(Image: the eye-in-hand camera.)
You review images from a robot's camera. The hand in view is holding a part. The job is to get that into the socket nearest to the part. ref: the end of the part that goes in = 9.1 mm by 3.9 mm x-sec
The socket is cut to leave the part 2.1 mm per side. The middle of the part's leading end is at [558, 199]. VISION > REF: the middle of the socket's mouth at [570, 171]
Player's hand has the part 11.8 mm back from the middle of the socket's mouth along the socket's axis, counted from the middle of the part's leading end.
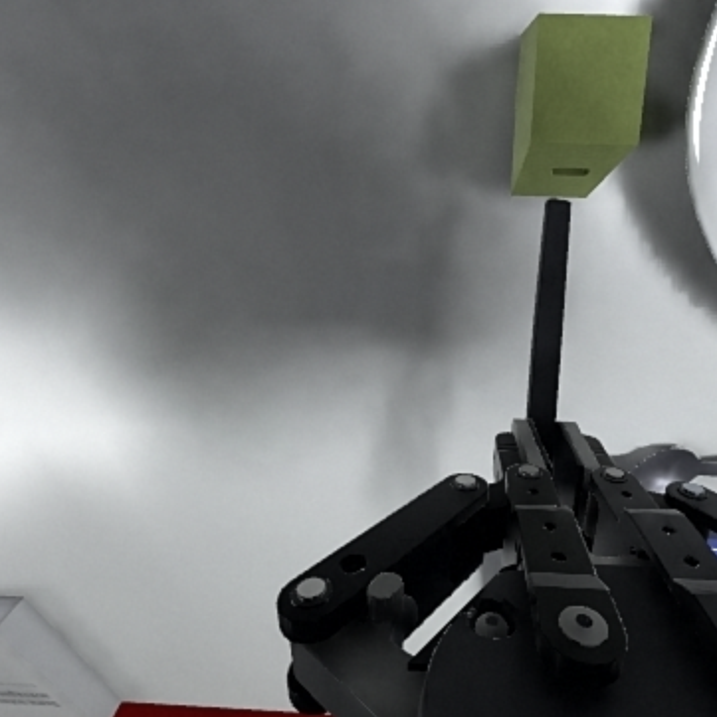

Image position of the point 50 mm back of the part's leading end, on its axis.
[546, 349]
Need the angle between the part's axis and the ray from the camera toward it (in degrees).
76.1°
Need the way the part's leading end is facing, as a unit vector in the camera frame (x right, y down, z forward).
[0.04, -0.98, -0.19]
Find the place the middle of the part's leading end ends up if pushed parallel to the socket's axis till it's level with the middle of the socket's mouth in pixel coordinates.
[561, 161]
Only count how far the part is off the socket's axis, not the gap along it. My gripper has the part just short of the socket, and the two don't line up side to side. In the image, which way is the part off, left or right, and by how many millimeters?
Left, 3.1 mm
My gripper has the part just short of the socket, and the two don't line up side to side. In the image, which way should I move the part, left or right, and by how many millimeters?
Right, 3.1 mm
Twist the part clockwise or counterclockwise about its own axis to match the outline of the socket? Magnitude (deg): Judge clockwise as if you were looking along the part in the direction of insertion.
Unclear from this view: probably between 11.0° clockwise and 22.0° counterclockwise. A closer look or another angle would help.
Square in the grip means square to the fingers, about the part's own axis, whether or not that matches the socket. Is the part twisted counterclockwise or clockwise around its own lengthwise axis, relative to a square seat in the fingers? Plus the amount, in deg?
Unclear from this view: probably between 40.0° clockwise and 6.0° clockwise. I'd look again from closer, or from another side.
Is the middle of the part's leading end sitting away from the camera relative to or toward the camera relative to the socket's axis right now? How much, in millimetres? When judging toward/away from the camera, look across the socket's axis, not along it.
toward, 10.9 mm
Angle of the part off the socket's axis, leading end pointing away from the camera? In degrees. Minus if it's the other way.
-0.5
